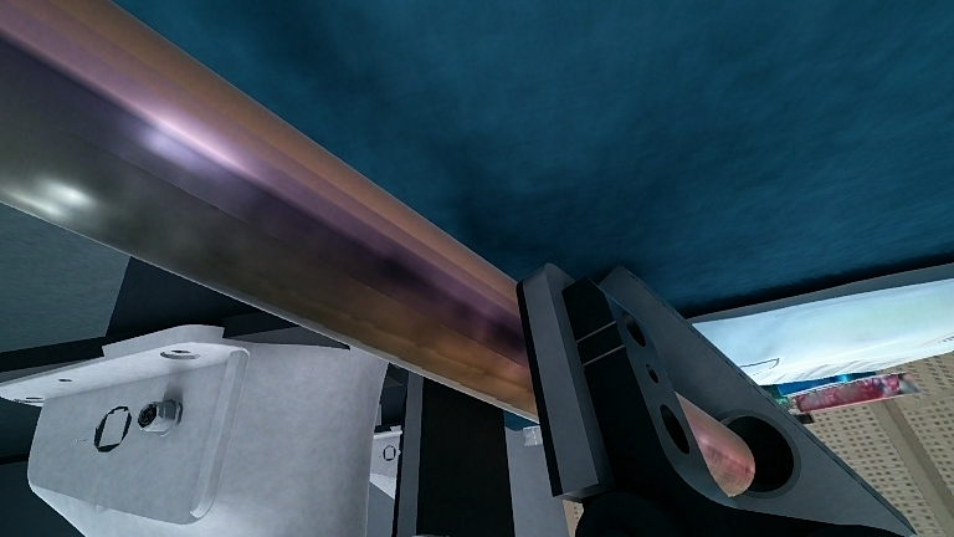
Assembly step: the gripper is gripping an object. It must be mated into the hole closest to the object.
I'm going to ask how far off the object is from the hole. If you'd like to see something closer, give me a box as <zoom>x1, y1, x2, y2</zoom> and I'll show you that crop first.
<zoom>620, 307, 850, 537</zoom>
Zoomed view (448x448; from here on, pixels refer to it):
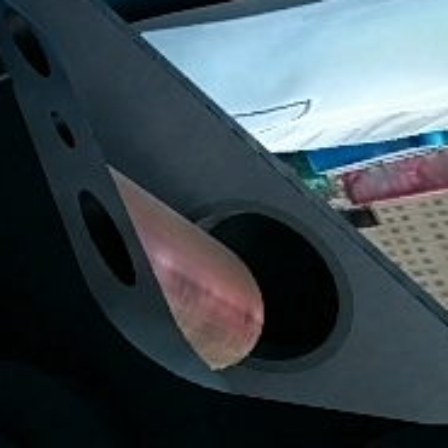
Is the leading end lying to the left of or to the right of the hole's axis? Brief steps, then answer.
Leading end at (193, 300), hole at (251, 283)
Gap along the axis ≈ 6.8 mm
Pushed straight in, it lands at (201, 297)
Its miss has a component of 54.4 px to the left
Scale that way ≈ 5.96 px/mm
Offset = 54.4 / 5.96 = 9.1 mm
Final answer: left
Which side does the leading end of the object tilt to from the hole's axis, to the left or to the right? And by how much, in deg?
right, 5°
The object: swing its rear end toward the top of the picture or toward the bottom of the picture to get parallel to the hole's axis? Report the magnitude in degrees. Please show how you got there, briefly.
Leading end at (193, 300)
10 mm back along its center line: (173, 289)
If it were straight, that would be at (181, 304)
The difference has a component of 14.8 px toward the top of the picture
At about 6.16 px/mm, that's 14.8 / 6.16 = 2.4 mm
Its rear end leans asin(2.4 / 10) = 14° that way, so its leading end points toward the bottom of the picture
Final answer: down, 14°
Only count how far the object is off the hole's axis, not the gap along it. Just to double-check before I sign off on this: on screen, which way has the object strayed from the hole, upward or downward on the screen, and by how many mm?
Downward, 3.1 mm
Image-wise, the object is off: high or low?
Low
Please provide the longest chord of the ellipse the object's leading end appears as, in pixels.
148 px
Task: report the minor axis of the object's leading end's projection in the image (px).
122 px
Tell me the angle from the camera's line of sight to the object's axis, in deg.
19°
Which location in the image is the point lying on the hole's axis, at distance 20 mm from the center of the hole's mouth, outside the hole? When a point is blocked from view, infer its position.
(232, 289)
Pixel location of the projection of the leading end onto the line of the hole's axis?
(245, 285)
